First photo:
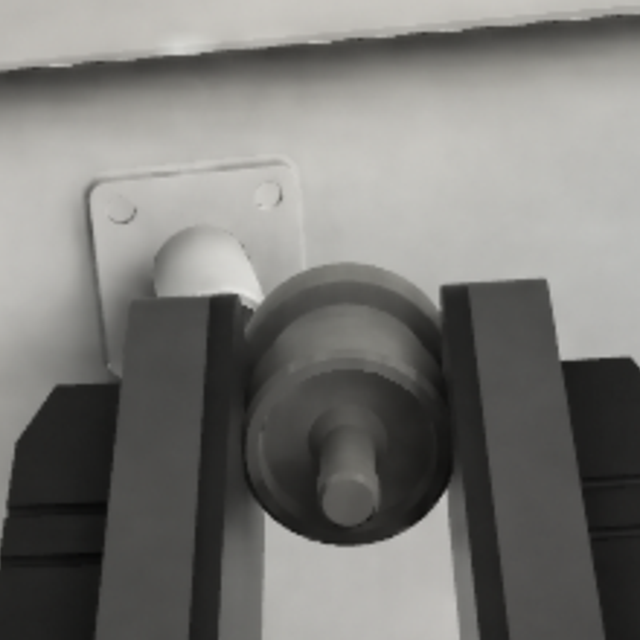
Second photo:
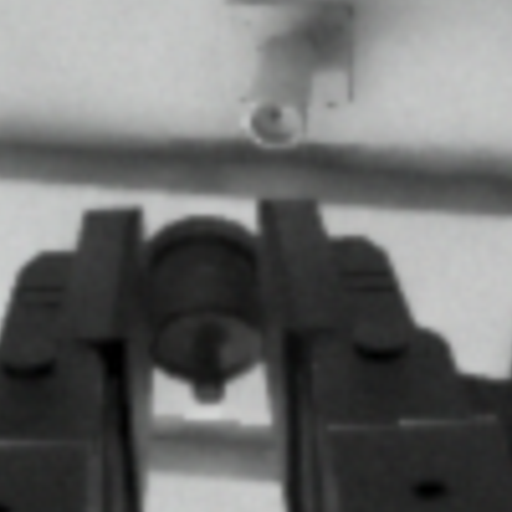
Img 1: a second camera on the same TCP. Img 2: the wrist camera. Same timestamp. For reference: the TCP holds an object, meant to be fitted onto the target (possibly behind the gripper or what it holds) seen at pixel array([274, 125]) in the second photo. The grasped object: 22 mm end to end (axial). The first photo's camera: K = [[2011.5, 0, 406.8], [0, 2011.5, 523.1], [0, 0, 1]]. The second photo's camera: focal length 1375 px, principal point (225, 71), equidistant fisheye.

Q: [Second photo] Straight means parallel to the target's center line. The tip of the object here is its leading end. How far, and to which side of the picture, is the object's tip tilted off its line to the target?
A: 10° to the left
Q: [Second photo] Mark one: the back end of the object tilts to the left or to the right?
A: right
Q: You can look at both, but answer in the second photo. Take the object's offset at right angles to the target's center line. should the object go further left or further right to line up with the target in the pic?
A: further right
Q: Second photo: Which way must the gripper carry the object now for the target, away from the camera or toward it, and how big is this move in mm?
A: Toward the camera, 6.4 mm.
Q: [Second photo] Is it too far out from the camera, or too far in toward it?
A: Too far out from the camera, 6.4 mm.
